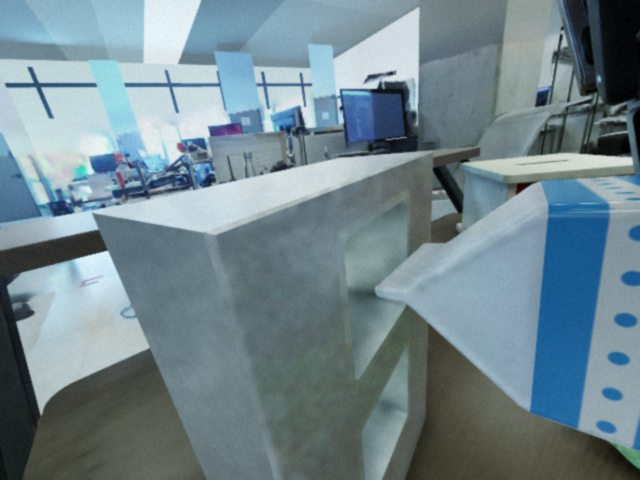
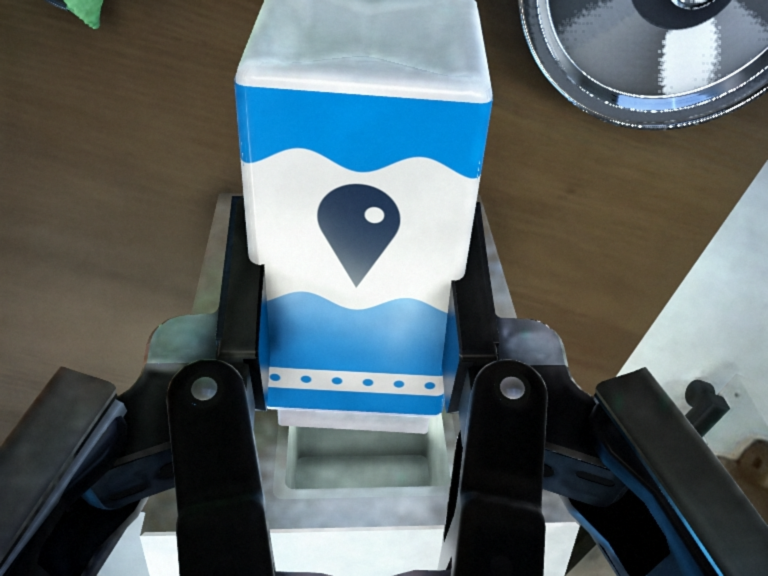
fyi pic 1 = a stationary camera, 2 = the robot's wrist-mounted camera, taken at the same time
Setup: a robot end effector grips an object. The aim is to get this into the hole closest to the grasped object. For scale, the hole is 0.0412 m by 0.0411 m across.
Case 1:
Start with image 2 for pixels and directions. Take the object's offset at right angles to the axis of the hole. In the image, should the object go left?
No
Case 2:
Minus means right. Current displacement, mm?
3.5 mm
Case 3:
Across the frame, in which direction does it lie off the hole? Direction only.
left
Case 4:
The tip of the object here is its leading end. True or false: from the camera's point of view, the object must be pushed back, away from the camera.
True
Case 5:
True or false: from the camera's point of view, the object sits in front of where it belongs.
True
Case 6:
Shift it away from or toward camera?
Away
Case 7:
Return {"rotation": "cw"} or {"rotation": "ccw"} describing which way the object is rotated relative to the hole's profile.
{"rotation": "cw"}
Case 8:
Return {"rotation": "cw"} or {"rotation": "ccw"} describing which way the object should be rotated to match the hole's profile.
{"rotation": "ccw"}
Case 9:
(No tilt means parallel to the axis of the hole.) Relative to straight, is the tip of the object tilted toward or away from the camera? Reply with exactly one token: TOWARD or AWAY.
AWAY
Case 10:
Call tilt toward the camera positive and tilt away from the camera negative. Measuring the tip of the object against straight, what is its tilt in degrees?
-4°
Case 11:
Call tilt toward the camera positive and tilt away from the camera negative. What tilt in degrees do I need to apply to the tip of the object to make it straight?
+4°
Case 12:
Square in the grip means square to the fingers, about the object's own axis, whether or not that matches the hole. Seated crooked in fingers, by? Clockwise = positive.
+5°
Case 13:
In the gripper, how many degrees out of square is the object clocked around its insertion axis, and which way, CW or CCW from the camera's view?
5° CW
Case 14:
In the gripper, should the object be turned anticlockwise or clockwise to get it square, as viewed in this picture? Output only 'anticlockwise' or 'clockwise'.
anticlockwise
